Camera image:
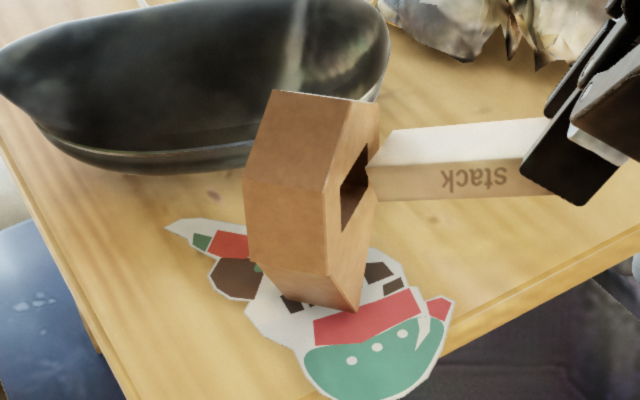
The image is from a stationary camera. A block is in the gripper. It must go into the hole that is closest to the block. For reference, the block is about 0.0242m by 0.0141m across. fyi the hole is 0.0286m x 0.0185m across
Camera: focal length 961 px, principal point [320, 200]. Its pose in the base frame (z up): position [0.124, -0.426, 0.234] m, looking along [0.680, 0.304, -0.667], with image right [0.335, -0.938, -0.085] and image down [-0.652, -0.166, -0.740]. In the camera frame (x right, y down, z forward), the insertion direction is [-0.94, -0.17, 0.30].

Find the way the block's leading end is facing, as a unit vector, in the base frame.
[0.09, 0.94, -0.34]
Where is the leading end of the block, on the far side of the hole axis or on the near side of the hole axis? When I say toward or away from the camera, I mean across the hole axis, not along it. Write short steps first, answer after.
Leading end at [385, 165], hole at [354, 186]
Gap along the axis ≈ 6.0 mm
Pushed straight in, it lands at [368, 163]
Its miss has a component of 9.6 px to the far side
Scale that way ≈ 0.79 px/mm
Offset = 9.6 / 0.79 = 12.2 mm
Answer: Far side
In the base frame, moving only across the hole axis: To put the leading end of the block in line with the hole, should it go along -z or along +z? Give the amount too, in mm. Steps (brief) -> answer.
Move toward the bottom of the picture ≈ 8.7 mm, along [-0.68, 0.00, -0.74]
Move to the far side ≈ -12.2 mm, along [0.74, 0.00, -0.68]
z: 8.7 × -0.74 + -12.2 × -0.68 = 1.9 mm
Answer: +z, 1.9 mm
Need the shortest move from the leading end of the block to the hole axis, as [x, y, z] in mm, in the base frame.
[-14.9, 0.0, 1.8]
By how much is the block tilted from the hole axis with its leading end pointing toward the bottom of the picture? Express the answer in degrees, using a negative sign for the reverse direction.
11
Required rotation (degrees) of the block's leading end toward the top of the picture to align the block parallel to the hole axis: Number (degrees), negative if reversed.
11
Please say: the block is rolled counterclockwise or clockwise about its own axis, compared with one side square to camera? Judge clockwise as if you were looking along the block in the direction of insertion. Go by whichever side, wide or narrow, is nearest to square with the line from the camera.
Counterclockwise
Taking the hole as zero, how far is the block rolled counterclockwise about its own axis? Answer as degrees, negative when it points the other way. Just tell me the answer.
2
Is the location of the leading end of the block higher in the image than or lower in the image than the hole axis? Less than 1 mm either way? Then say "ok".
Higher
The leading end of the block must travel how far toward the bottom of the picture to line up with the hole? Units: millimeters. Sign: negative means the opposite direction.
8.7
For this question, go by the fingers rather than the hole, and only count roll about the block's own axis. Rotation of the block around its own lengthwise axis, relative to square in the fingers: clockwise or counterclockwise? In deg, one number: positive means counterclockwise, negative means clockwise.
-6
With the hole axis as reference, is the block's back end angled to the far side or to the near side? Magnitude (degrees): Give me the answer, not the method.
Near side, 17 degrees
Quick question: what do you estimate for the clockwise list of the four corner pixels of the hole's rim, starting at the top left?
[367, 141], [368, 186], [341, 234], [339, 187]
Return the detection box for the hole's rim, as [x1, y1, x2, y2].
[339, 141, 368, 234]
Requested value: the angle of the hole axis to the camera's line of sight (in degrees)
74 degrees
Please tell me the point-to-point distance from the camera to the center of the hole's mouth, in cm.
31.9 cm
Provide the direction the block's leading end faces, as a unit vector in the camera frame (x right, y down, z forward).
[-0.82, 0.03, 0.57]
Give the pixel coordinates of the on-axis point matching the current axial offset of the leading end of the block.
[371, 189]
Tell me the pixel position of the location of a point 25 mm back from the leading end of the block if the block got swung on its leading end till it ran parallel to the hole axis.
[456, 177]
